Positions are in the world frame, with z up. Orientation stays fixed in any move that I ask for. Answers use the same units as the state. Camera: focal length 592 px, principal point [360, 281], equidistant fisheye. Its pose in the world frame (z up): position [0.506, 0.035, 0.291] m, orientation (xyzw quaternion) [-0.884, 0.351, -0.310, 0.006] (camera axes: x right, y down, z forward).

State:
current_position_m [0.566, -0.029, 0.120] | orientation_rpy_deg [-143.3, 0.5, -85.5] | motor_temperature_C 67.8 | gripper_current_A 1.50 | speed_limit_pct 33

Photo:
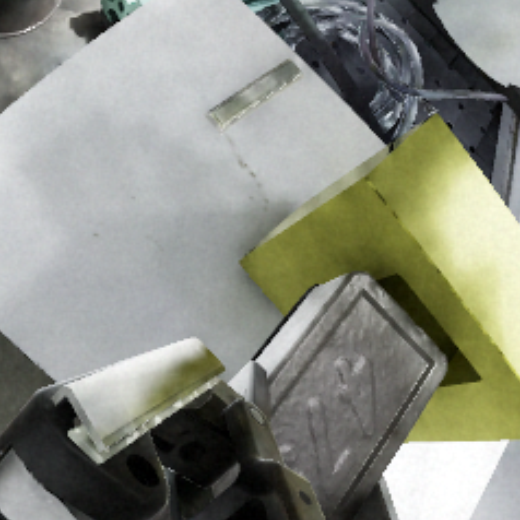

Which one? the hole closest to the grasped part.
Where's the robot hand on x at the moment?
0.566

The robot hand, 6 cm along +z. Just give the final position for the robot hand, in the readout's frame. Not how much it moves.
[0.566, -0.029, 0.180]
